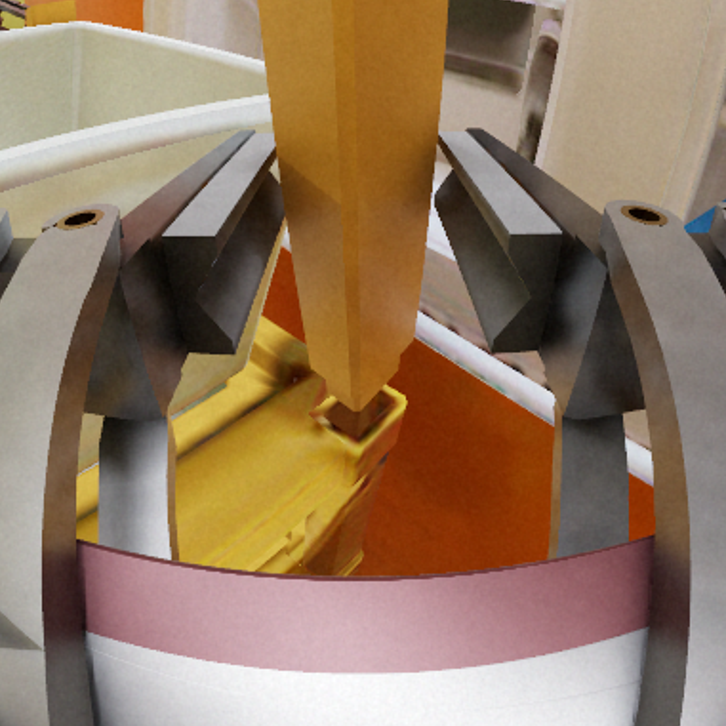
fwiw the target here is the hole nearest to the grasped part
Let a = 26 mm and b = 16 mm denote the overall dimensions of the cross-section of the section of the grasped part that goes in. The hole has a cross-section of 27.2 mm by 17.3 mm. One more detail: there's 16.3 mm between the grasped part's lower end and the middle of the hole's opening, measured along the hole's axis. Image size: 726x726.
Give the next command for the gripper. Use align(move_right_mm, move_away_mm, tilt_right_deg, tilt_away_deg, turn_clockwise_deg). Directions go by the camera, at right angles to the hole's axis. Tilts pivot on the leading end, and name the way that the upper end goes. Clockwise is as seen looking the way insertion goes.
align(0.0, -0.4, 5, 17, -1)
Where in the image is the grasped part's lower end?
(363, 378)
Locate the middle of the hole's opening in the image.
(358, 407)
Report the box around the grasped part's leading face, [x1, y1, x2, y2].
[324, 345, 401, 414]
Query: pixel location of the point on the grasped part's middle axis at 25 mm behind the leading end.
(363, 341)
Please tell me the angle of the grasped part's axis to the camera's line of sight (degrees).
30
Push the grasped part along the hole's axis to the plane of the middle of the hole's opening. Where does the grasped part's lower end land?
(358, 406)
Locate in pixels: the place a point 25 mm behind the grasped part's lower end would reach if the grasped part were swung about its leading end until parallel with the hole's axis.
(371, 326)
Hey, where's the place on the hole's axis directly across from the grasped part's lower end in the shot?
(363, 378)
